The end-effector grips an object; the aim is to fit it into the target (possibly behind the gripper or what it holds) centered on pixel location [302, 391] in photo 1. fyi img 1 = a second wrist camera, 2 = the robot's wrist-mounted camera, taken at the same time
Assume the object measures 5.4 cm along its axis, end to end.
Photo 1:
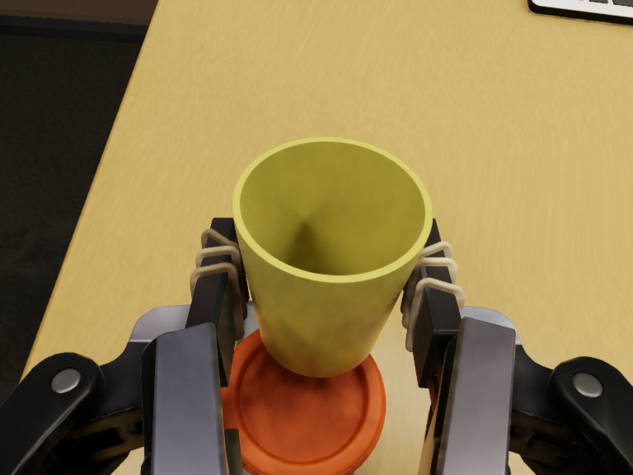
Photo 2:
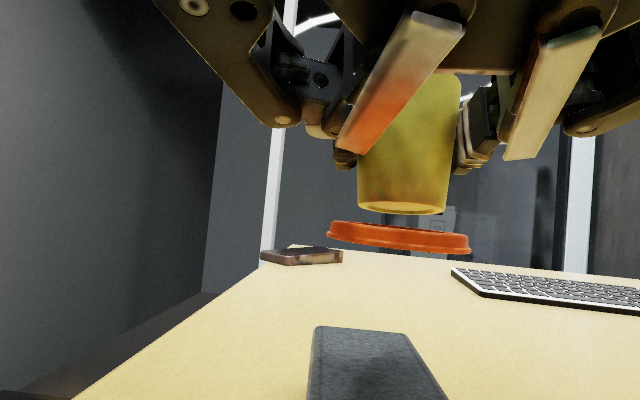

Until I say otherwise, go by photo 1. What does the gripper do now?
Swing the object's top 7.2 degrees nearer to the camera, pivoting on its leading end. Move the object 2 mm to the left and 19 mm nearer to the camera. Then push it straight in.
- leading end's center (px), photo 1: (318, 323)
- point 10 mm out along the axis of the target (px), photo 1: (303, 381)
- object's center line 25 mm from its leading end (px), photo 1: (324, 275)
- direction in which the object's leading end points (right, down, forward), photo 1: [-0.06, 0.64, 0.76]
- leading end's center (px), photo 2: (400, 208)
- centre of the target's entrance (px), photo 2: (397, 227)
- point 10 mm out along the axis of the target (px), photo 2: (399, 201)
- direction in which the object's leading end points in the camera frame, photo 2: [-0.10, 0.98, -0.16]
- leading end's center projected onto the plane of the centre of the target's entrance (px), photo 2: (398, 226)
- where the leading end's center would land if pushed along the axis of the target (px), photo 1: (317, 332)
